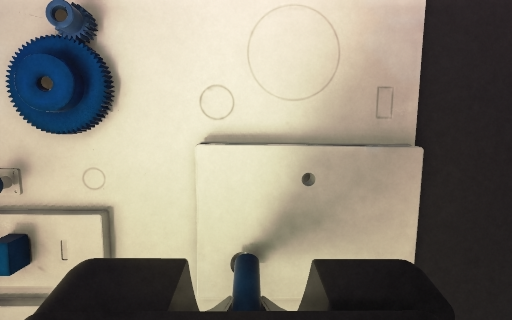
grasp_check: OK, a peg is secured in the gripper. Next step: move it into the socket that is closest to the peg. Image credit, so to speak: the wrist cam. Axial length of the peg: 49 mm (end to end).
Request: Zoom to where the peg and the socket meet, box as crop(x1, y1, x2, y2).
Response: crop(200, 200, 320, 320)
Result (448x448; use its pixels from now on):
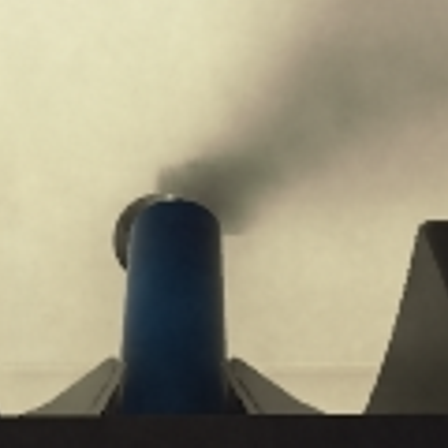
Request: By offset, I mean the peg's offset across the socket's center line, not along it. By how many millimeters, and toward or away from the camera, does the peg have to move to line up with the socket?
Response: 3.8 mm away from the camera.
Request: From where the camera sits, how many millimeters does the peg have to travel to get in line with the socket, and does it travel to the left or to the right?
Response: 3.5 mm, to the left
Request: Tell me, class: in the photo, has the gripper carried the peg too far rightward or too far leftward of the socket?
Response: It has carried it too far rightward.
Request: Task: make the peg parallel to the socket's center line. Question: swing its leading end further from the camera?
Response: yes
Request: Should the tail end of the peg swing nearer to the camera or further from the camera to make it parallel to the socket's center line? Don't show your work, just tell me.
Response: nearer
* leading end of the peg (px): [175, 233]
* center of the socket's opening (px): [156, 239]
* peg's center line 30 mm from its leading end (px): [173, 376]
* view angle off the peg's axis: 41°
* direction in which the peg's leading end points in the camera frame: [-0.02, -0.33, 0.94]
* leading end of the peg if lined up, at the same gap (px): [155, 254]
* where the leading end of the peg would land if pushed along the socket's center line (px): [175, 219]
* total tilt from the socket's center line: 14°
